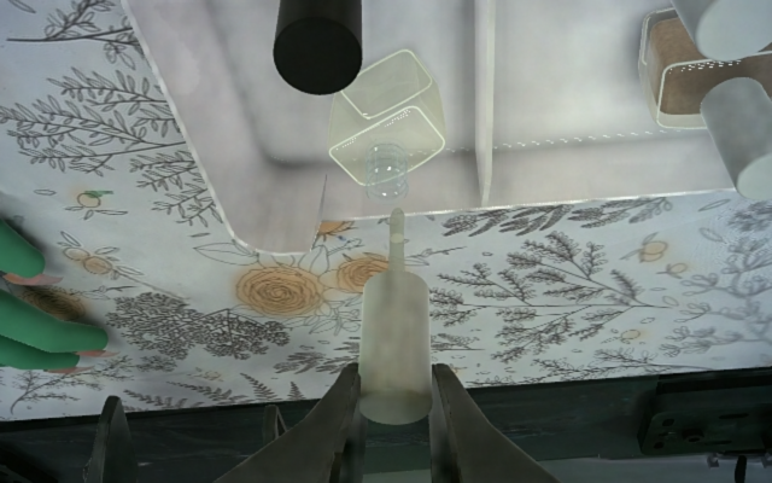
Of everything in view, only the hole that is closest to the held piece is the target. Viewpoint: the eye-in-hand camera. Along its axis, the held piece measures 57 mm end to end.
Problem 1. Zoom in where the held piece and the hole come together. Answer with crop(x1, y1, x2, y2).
crop(290, 170, 460, 340)
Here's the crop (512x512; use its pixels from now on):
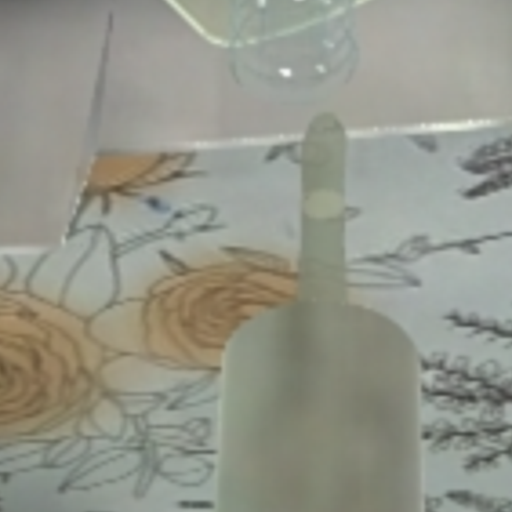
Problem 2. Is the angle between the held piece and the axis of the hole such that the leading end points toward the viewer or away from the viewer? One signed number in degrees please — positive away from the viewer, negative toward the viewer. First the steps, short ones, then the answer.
Leading end at [324, 120]
30 mm back along its center line: [320, 393]
If it were straight, that would be at [329, 407]
The difference has a component of 14.1 px toward the viewer
At about 7.23 px/mm, that's 14.1 / 7.23 = 2.0 mm
Its tail end leans asin(2.0 / 30) = 4° that way, so its leading end points away from the viewer
Final answer: +4
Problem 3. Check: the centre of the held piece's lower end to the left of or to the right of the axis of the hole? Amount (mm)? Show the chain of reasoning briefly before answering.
Leading end at [324, 120], hole at [293, 66]
Gap along the axis ≈ 4.0 mm
Pushed straight in, it lands at [323, 87]
Its miss has a component of 30.3 px to the right
Scale that way ≈ 11.33 px/mm
Offset = 30.3 / 11.33 = 2.7 mm
Final answer: Right, 2.7 mm
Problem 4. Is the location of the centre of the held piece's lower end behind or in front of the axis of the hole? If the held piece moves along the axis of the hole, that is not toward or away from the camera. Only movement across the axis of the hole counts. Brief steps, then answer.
Leading end at [324, 120], hole at [293, 66]
Gap along the axis ≈ 4.0 mm
Pushed straight in, it lands at [323, 87]
Its miss has a component of 21.3 px away from the viewer
Scale that way ≈ 7.8 px/mm
Offset = 21.3 / 7.8 = 2.7 mm
Final answer: Behind
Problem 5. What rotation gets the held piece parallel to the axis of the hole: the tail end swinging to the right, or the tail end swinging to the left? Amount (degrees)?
Right, 1°
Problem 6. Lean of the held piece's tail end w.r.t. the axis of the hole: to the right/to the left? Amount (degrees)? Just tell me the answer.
Left, 1°
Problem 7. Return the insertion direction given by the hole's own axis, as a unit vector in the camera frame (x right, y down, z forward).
[0.00, -0.77, 0.63]
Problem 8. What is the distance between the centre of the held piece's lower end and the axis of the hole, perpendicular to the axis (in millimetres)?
3.8 mm
